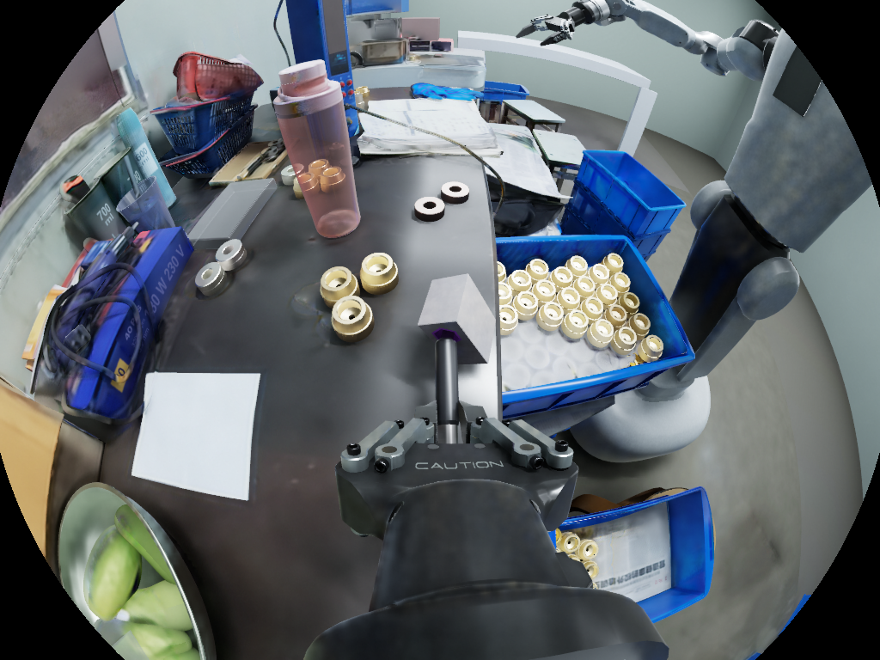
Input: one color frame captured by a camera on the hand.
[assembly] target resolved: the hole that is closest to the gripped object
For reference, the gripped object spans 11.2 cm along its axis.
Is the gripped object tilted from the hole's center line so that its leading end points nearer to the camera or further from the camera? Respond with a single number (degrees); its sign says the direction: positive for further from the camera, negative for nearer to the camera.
-4
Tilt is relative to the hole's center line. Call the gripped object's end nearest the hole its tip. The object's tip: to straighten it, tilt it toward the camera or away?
Away, by 4°.
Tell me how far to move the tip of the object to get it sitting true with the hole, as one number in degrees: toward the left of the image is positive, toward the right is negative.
-15°
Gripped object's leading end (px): (445, 340)
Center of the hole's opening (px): (446, 336)
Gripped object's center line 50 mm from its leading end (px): (447, 404)
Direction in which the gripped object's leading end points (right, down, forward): [-0.01, -0.90, 0.44]
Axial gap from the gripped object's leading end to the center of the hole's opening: 2.7 mm
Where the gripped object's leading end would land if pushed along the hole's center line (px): (446, 337)
